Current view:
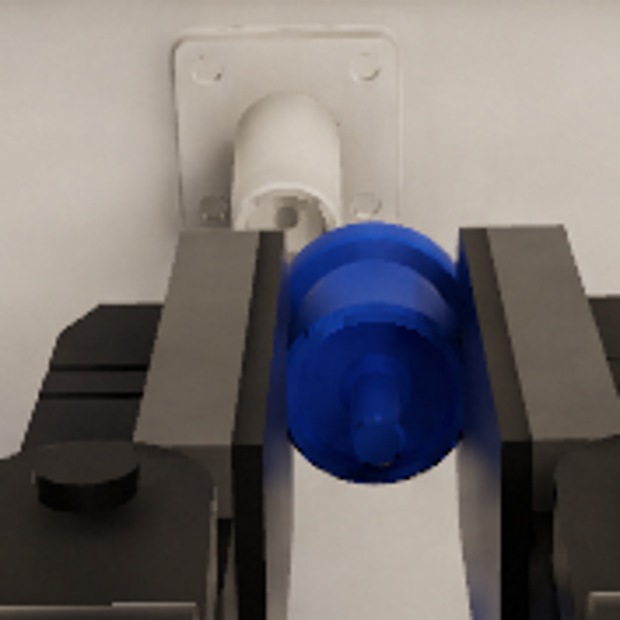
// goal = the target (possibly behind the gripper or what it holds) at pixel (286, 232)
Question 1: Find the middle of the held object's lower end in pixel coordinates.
[372, 313]
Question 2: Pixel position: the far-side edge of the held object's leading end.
[372, 404]
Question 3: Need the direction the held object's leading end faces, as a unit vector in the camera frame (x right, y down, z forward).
[-0.04, -0.33, 0.94]
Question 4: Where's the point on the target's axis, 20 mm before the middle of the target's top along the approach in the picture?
[284, 380]
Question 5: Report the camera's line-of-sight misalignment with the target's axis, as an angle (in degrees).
30
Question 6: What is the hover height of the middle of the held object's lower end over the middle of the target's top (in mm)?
15.8
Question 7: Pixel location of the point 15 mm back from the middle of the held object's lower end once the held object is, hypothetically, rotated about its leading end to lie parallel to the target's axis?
[377, 437]
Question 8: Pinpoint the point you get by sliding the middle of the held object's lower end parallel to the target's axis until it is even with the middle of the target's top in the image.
[367, 201]
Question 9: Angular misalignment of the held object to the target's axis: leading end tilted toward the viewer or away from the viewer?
away
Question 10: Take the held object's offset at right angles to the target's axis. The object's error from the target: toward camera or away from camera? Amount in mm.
Toward camera, 2.6 mm.
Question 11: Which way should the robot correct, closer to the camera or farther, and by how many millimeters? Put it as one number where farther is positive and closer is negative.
+2.6 mm
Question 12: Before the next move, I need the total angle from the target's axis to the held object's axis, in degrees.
10
